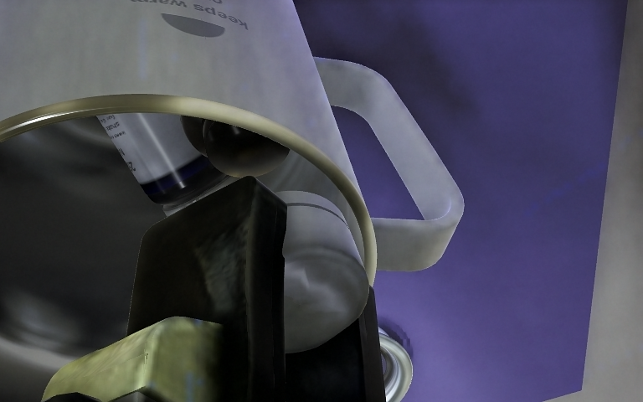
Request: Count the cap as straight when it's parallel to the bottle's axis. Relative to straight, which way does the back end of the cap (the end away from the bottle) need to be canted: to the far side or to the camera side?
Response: Far side

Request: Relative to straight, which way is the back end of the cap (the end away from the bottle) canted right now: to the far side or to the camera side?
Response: Camera side

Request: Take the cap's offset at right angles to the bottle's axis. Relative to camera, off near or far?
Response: Near

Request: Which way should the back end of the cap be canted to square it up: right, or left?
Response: It should be canted left.

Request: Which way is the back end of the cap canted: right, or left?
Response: It's canted right.

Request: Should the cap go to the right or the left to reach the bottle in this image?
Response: The left

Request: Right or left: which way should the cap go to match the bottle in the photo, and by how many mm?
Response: Left, 1.8 mm

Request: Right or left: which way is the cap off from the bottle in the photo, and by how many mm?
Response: Right, 1.8 mm
